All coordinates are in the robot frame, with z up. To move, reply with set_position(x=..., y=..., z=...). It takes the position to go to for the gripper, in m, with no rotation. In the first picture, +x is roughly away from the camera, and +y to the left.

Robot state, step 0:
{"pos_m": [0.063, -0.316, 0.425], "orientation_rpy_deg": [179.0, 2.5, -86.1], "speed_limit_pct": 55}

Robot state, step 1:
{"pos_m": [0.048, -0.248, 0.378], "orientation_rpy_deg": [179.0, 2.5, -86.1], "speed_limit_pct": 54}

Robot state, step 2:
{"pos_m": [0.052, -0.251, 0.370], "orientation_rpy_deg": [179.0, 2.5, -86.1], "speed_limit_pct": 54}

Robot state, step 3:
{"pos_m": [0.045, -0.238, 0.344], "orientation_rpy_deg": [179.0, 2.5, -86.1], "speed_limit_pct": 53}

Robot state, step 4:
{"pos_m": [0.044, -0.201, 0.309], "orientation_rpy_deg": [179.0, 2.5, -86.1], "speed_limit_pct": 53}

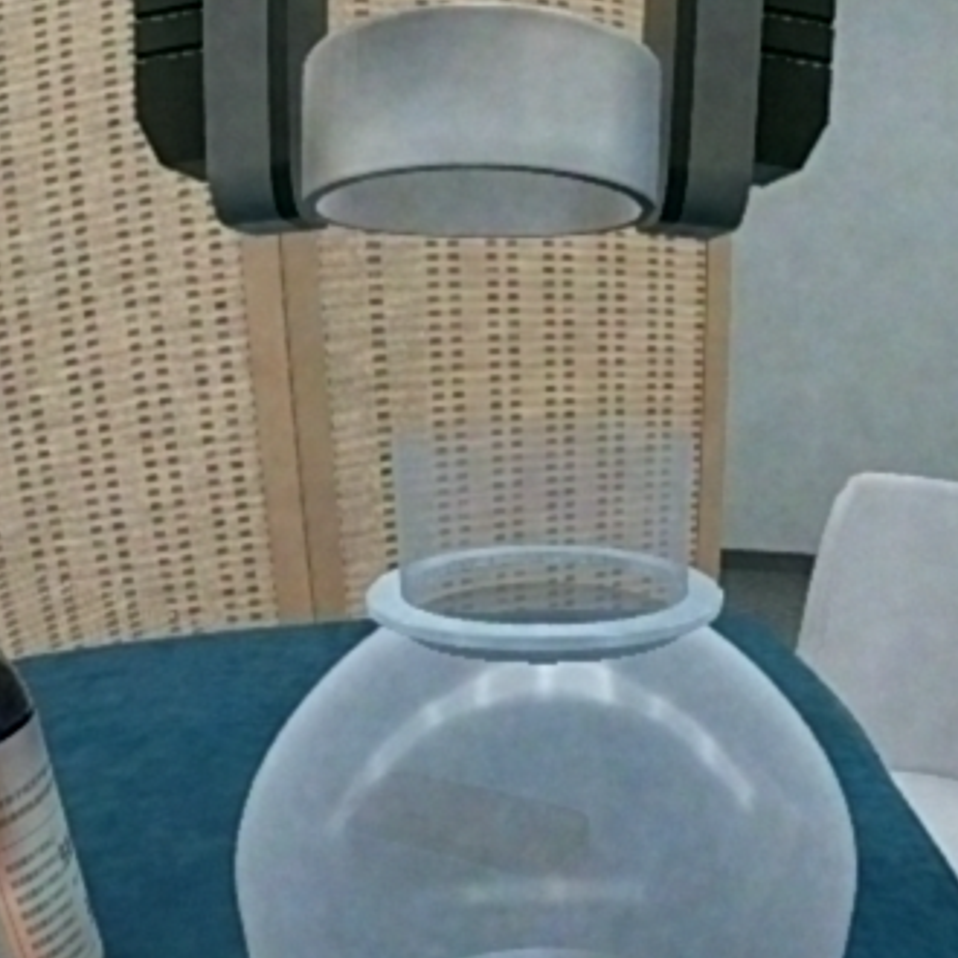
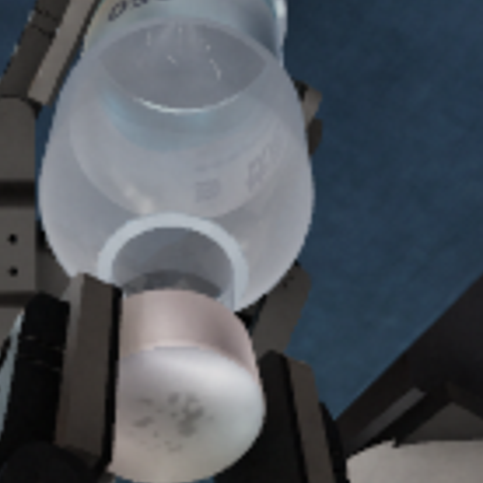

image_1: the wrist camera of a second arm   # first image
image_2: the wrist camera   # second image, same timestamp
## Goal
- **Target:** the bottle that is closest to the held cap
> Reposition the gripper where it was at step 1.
set_position(x=0.048, y=-0.248, z=0.378)
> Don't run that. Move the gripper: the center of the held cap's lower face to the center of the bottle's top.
set_position(x=0.037, y=-0.206, z=0.275)
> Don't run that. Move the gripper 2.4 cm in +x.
set_position(x=0.068, y=-0.201, z=0.309)
